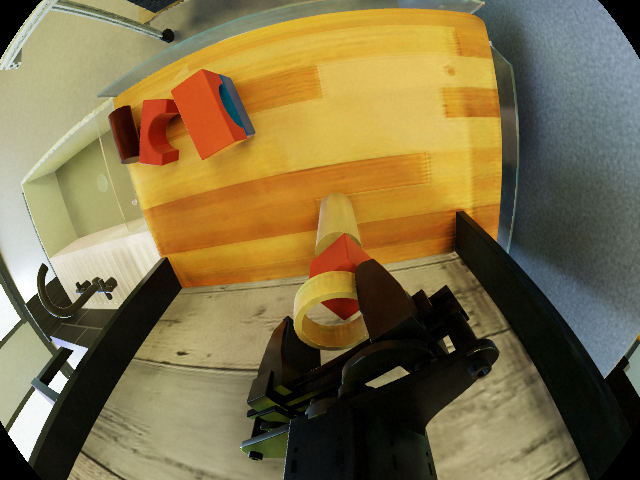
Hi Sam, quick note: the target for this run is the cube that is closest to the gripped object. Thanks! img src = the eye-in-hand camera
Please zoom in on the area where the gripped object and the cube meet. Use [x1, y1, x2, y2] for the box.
[250, 200, 420, 370]
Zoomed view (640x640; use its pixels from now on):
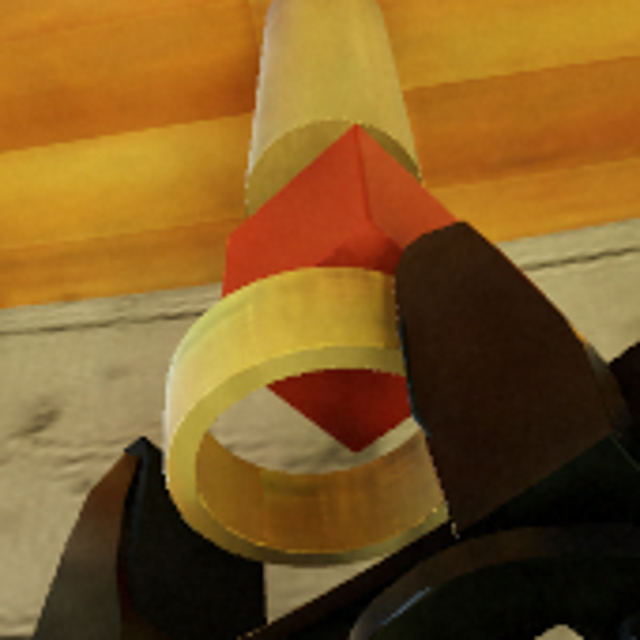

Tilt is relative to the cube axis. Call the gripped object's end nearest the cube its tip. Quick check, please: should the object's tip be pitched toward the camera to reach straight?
No

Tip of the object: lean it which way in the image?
Right

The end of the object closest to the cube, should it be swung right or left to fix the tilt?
It should be swung right.
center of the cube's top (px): (362, 350)
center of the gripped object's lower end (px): (320, 389)
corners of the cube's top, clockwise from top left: (211, 348), (369, 219), (511, 348), (356, 458)
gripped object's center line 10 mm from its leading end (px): (328, 442)
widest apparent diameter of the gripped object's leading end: 304 px
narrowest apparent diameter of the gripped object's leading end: 221 px
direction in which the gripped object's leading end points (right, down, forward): [-0.05, -0.47, 0.88]
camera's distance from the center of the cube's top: 13.2 cm
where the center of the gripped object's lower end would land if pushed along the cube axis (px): (320, 362)
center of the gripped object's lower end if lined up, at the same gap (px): (364, 377)
